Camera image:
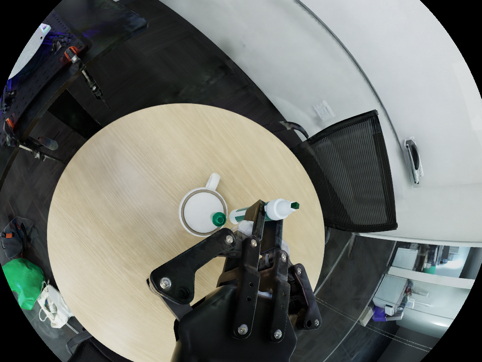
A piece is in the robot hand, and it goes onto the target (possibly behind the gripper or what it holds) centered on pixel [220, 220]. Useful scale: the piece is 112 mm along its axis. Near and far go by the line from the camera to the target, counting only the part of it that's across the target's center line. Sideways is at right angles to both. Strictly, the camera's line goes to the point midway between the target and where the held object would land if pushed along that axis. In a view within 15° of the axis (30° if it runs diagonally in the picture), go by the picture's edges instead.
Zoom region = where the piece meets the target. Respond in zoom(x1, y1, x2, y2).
zoom(180, 160, 280, 260)
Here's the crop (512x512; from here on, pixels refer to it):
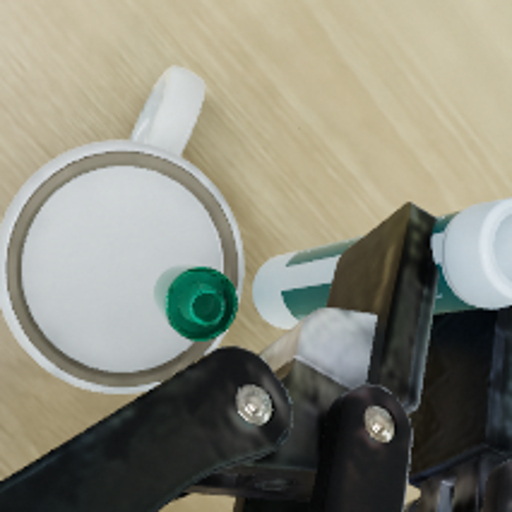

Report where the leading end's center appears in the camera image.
(286, 291)

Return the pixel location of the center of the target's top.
(207, 307)

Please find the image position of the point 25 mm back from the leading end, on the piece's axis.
(331, 284)

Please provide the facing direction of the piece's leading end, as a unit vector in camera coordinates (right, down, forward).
[-0.41, 0.25, 0.88]

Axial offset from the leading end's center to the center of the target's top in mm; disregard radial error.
5 mm

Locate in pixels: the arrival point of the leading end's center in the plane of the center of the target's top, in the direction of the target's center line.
(280, 289)

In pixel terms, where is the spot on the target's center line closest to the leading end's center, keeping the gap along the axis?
(212, 309)

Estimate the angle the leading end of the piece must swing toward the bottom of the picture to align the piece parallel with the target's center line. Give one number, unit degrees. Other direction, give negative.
-11

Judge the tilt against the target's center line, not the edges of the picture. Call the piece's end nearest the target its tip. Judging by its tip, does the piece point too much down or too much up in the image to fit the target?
down

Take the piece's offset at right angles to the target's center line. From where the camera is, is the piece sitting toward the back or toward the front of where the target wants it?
back

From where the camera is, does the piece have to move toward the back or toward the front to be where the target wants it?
front

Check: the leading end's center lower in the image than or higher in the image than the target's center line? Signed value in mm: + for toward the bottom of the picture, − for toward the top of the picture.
-11

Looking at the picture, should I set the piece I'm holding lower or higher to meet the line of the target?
lower

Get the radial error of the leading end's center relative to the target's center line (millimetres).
19 mm
